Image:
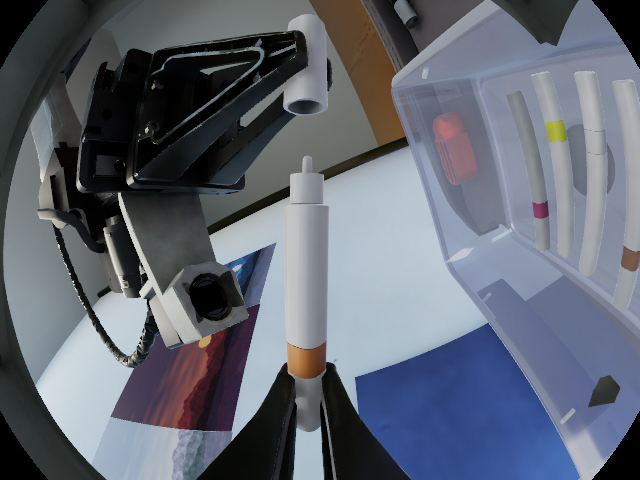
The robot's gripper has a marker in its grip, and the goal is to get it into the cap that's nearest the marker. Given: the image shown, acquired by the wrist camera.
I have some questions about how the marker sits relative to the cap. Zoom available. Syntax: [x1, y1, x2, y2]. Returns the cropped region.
[190, 60, 400, 270]
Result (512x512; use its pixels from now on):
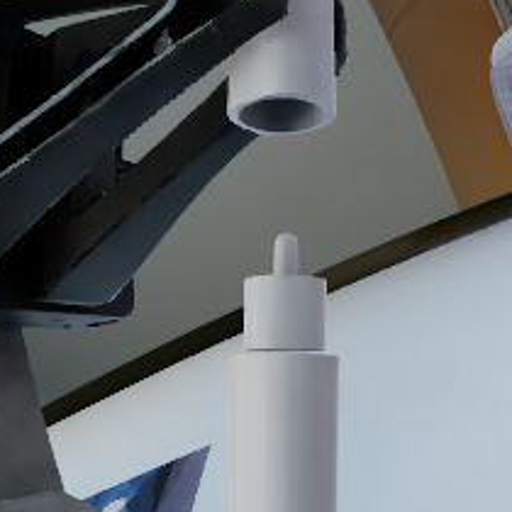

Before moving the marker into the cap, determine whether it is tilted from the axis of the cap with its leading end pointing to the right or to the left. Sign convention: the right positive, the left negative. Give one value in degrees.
1

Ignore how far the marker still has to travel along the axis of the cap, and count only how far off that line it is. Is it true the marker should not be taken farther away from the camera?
Yes

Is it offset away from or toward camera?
Away

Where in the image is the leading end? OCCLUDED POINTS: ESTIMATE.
(286, 233)

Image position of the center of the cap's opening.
(282, 115)

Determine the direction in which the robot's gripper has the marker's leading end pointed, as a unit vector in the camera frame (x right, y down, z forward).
[0.01, -0.99, -0.10]

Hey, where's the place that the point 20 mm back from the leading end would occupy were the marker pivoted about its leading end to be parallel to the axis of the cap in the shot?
(287, 389)

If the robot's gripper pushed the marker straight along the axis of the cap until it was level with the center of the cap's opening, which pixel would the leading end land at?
(286, 123)
